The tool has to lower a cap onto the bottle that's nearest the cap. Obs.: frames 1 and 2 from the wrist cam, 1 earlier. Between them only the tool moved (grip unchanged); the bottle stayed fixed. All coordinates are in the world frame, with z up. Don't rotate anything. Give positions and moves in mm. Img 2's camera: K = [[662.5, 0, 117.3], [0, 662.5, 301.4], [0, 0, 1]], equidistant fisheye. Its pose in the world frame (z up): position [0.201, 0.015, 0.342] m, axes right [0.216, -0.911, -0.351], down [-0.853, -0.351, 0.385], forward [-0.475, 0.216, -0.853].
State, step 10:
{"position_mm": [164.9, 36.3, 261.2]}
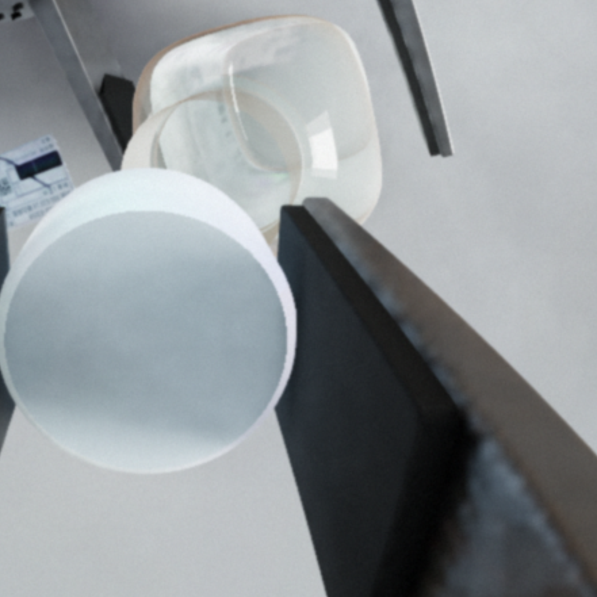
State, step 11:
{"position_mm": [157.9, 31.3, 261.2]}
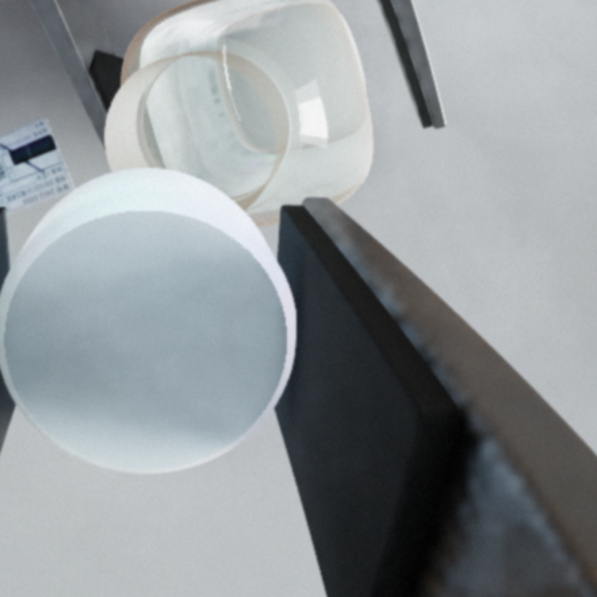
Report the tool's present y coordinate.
31.3
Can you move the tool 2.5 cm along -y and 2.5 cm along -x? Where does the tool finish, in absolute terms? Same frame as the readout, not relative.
[132.9, 6.3, 261.2]
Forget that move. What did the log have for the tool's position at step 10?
[164.9, 36.3, 261.2]
